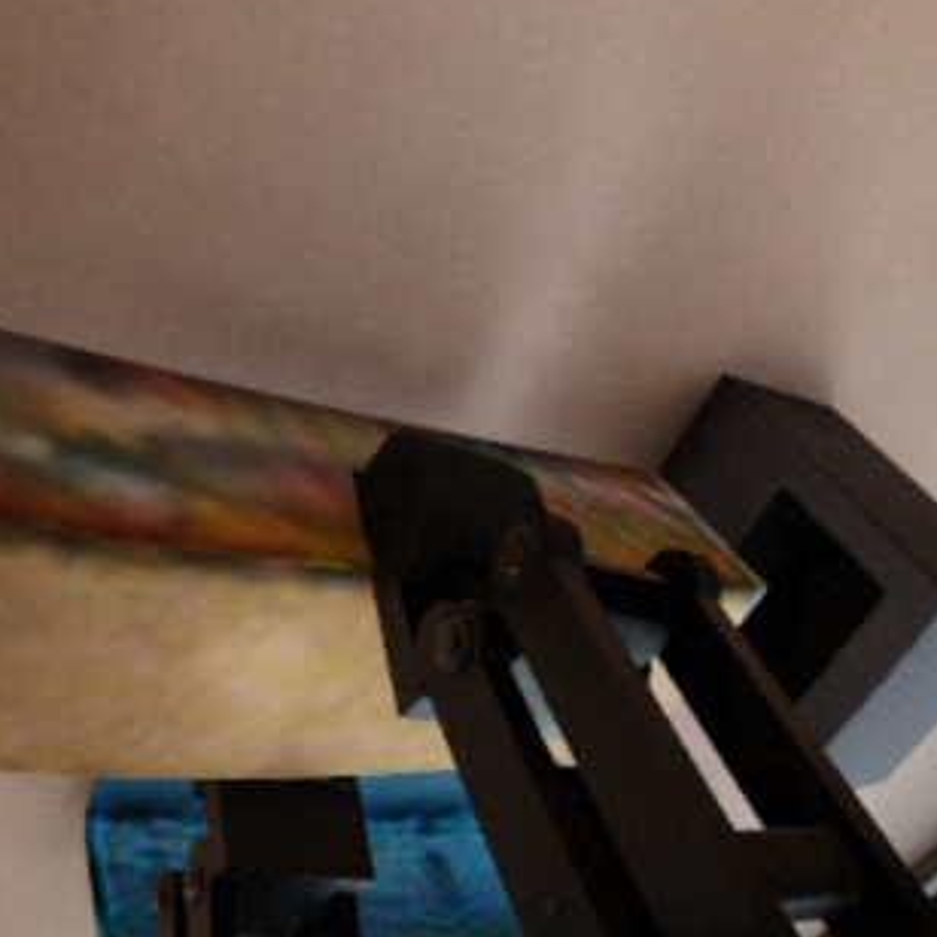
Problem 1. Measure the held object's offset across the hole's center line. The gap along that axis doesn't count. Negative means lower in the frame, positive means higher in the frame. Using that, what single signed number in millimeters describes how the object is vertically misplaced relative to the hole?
-0.8 mm

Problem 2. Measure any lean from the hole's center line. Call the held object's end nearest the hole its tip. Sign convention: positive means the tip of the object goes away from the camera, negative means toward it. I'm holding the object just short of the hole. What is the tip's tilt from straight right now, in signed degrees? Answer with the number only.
5

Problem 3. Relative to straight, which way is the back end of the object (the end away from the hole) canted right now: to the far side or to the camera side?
Camera side

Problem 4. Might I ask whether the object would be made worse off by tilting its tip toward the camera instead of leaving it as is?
No
